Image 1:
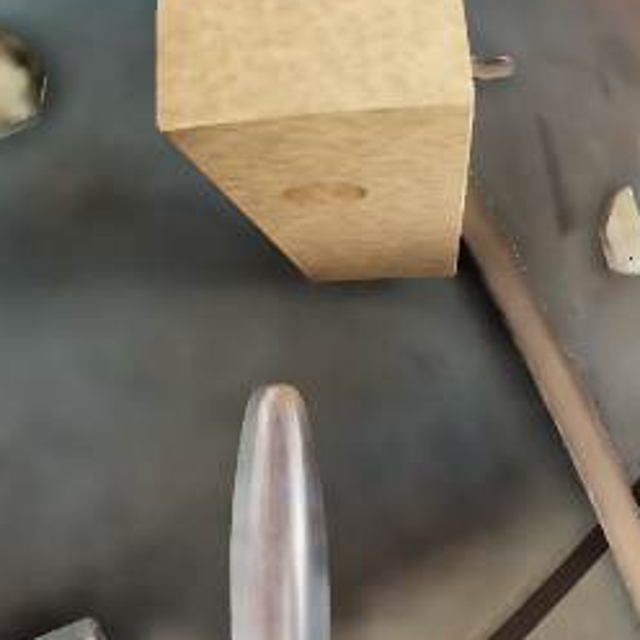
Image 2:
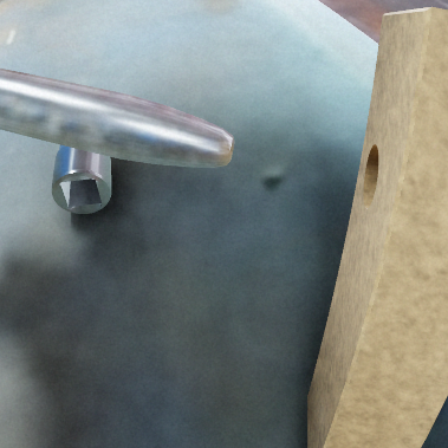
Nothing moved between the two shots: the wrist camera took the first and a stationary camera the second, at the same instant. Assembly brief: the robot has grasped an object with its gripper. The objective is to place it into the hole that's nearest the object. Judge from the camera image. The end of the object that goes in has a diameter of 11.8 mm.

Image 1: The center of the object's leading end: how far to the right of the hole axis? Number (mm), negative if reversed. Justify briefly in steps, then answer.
Leading end at [275, 386], hole at [324, 194]
Gap along the axis ≈ 28.6 mm
Pushed straight in, it lands at [269, 200]
Its miss has a component of 54.7 px to the left
Scale that way ≈ 6.67 px/mm
Offset = 54.7 / 6.67 = 8.2 mm
So: -8.2

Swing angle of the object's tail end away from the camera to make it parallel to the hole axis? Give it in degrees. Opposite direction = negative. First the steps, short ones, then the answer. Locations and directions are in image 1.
If it were straight, the object would be seen about 88° from end-on
It's seen about 82° from end-on
Its tail end leans 88 - 82 = 6° nearer to the camera, so its leading end points further from the camera
So: 6

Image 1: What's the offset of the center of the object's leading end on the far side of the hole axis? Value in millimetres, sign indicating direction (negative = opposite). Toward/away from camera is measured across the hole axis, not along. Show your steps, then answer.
Image 1: leading end at [275, 386], hole at [324, 194]
Image 2: leading end at [232, 151], hole at [370, 176]
Let g be the gap along the axis, d the offset away from image 1's camera, and s the offset to the right in image 1
s ≈ -8.2 mm
In image 1 it looks 28.0 mm out along the axis: 0.96 g + 0.29 d + 0.01 s = 28.0
In image 2 it looks -1.6 mm across the axis (down is positive): 0.89 d + 0.45 s = -1.6
Solving: g = 28.5 mm, d = 2.3 mm
So: 2.3

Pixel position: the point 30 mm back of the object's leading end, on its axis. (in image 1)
[278, 588]

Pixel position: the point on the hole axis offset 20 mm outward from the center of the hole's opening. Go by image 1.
[329, 325]

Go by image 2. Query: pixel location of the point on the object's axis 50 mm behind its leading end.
[27, 105]

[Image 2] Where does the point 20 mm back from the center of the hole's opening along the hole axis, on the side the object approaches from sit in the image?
[270, 163]

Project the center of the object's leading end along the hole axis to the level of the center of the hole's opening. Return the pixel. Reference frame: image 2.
[363, 168]

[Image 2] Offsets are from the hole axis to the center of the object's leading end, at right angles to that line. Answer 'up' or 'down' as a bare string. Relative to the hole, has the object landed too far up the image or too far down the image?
up

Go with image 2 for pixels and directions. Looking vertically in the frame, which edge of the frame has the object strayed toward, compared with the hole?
The top edge
